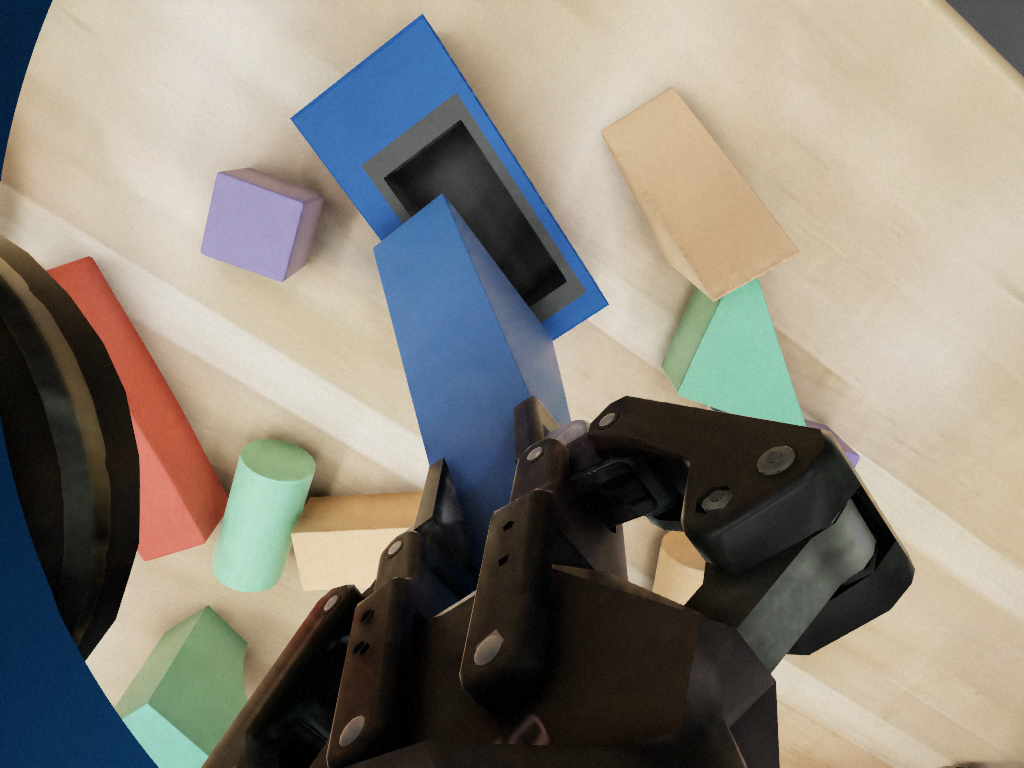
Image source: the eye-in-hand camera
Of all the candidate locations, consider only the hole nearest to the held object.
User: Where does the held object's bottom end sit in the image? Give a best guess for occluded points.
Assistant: [465, 294]
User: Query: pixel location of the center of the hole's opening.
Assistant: [478, 231]
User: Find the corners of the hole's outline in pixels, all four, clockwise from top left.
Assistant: [382, 177], [460, 119], [568, 282], [493, 331]
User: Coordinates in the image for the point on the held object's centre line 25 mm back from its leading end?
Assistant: [463, 313]
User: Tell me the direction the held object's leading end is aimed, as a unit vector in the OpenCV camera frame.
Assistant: [-0.04, -0.41, 0.91]
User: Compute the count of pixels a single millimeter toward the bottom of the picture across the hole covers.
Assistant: 2.5
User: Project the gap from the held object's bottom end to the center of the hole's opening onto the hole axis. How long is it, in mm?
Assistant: Can't tell exactly when looking along the axis: roughly 0 to 28 mm. A side view would help.
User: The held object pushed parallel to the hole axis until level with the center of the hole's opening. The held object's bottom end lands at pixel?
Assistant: [466, 290]
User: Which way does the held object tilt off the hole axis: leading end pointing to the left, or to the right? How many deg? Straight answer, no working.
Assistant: 1.5 degrees left
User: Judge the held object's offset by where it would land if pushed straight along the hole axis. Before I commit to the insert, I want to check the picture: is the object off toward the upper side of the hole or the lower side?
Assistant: It's off toward the lower side in the picture.
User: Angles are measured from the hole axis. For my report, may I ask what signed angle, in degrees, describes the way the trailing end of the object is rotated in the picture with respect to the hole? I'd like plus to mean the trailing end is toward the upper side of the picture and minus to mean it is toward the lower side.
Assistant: -3.1°
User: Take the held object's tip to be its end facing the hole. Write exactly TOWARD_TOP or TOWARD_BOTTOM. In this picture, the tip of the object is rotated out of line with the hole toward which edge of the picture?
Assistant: TOWARD_TOP
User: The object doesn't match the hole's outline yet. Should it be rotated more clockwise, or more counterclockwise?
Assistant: It should be rotated more clockwise.
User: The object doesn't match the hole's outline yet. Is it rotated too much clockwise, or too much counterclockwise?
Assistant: It's rotated too much counterclockwise.
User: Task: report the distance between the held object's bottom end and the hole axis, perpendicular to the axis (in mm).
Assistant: 25.2
